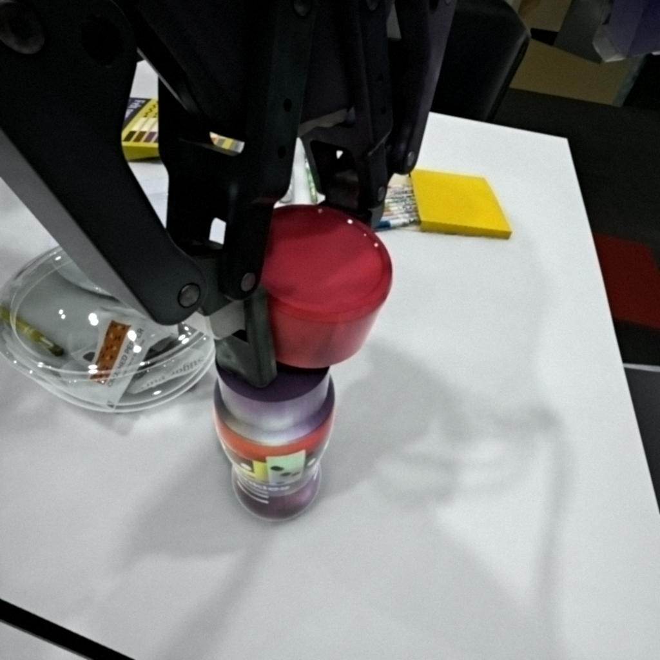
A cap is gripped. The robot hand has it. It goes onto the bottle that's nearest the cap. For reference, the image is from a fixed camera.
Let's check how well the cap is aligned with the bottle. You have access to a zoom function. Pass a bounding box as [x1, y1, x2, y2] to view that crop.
[170, 110, 470, 410]
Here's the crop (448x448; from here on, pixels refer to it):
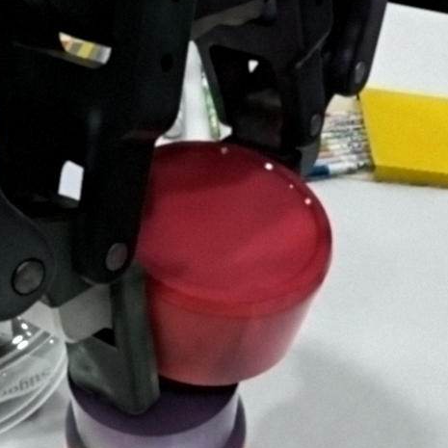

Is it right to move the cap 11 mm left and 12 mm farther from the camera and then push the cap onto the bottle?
Not yet. That move goes the wrong way. Swing the cap's top 7 degrees left and 5 degrees farther from the camera, pivoting on its bottom. Move the cap 11 mm left and 12 mm closer to the camera. Then push it straight on.

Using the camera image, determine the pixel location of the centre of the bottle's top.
(155, 363)

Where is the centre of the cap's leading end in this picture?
(201, 296)

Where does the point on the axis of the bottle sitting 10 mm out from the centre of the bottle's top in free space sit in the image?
(154, 335)

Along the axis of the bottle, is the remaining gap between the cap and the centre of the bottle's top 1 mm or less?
No

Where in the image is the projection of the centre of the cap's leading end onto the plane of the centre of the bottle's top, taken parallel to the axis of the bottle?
(200, 327)
